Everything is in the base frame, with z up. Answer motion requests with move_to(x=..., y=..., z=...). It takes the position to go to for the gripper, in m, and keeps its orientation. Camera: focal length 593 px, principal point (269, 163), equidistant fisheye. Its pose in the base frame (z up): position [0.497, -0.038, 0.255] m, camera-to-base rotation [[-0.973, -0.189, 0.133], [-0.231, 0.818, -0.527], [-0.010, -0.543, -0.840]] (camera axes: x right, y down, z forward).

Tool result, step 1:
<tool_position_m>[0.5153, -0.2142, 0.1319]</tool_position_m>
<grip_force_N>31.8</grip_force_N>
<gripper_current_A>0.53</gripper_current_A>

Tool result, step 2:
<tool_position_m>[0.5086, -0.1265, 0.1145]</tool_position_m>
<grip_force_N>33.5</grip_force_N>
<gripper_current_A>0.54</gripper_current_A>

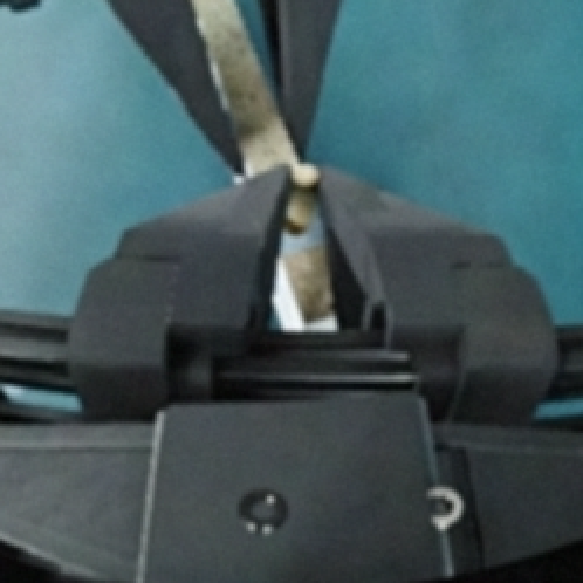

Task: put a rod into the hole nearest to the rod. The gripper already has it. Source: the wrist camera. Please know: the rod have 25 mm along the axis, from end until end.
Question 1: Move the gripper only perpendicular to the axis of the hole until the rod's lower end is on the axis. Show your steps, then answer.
Now at [0.5086, -0.1265, 0.1145]
Move by [0.0017, 0.0010, 0.0000]
x: 0.5086 + 0.0017 = 0.5103
y: -0.1265 + 0.0010 = -0.1255
z: 0.1145 + 0.0000 = 0.1145
=> move_to(x=0.5103, y=-0.1255, z=0.1145)
